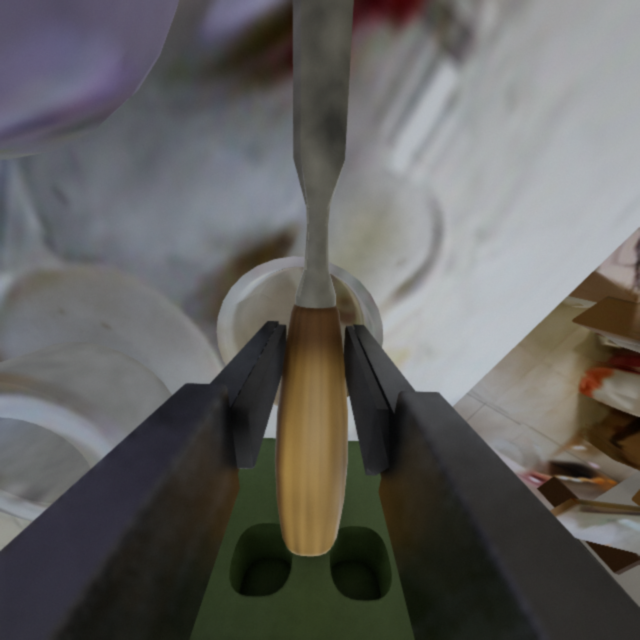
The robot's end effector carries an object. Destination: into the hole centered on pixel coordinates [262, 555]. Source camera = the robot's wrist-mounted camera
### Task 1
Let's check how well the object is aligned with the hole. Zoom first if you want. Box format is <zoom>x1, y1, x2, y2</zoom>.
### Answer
<zoom>100, 270, 470, 640</zoom>
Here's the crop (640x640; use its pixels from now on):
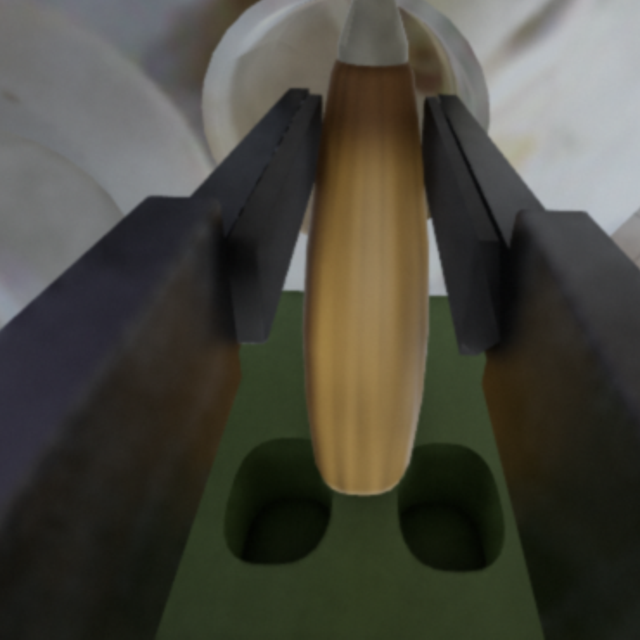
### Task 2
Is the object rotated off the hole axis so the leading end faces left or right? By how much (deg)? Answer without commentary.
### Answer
left, 1°
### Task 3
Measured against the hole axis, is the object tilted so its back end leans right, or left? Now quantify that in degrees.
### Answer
right, 1°
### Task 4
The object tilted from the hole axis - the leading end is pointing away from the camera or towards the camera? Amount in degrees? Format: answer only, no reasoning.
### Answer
towards, 4°
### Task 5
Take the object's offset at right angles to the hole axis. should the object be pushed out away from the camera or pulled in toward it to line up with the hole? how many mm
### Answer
pushed out away from the camera, 9.9 mm
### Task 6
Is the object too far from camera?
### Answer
No
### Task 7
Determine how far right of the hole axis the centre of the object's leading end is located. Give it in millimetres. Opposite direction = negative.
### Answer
23.0
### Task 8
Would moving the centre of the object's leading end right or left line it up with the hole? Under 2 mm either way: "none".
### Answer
left
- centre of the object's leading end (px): (362, 448)
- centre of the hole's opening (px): (281, 493)
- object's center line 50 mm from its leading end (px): (366, 293)
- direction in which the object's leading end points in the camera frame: [-0.03, 0.97, 0.25]
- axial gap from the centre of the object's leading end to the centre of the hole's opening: 32.7 mm
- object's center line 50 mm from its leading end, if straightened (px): (365, 308)
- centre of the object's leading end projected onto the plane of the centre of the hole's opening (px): (361, 516)
